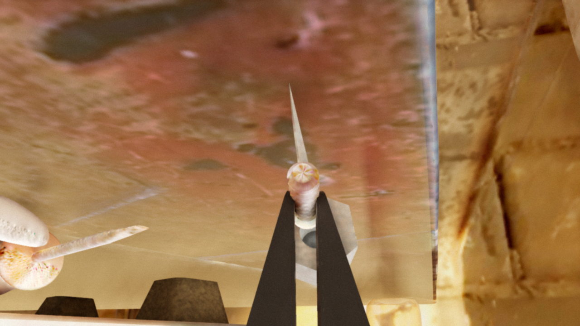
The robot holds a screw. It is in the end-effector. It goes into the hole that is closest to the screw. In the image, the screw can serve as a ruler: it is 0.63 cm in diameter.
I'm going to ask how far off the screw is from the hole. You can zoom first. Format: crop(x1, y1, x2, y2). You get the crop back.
crop(240, 140, 370, 270)
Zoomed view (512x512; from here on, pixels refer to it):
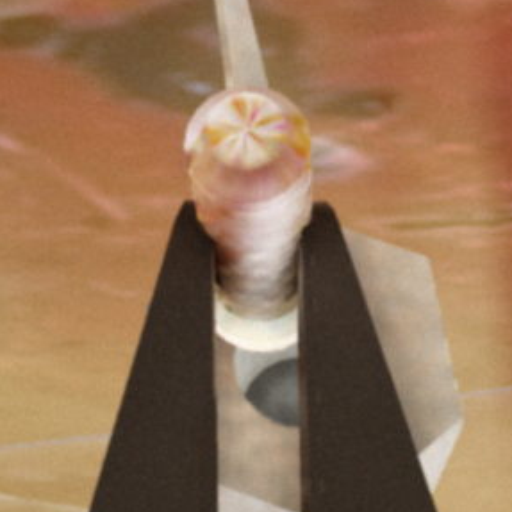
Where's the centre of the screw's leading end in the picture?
(263, 296)
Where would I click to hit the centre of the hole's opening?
(302, 360)
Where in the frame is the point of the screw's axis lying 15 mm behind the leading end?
(253, 201)
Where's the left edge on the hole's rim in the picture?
(233, 360)
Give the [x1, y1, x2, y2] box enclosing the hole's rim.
[233, 293, 371, 428]
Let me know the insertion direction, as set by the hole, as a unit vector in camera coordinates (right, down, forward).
[0.05, 0.37, 0.93]
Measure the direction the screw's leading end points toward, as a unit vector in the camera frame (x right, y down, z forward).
[0.06, 0.38, 0.92]
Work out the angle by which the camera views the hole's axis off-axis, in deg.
13
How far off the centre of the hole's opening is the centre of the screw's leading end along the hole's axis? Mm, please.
Can't tell exactly from nearly end-on: probably 0 to 8 mm. A look from the side would help.
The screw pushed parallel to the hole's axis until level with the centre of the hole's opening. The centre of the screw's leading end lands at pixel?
(263, 308)
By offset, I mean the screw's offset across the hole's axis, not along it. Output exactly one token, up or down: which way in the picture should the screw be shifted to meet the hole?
down
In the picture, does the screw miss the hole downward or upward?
It misses upward in the picture.
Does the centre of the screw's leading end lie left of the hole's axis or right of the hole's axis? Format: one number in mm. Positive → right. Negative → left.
-2.0
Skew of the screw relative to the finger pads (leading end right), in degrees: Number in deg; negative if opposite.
+2
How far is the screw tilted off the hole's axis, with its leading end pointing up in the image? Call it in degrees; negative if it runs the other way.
-1
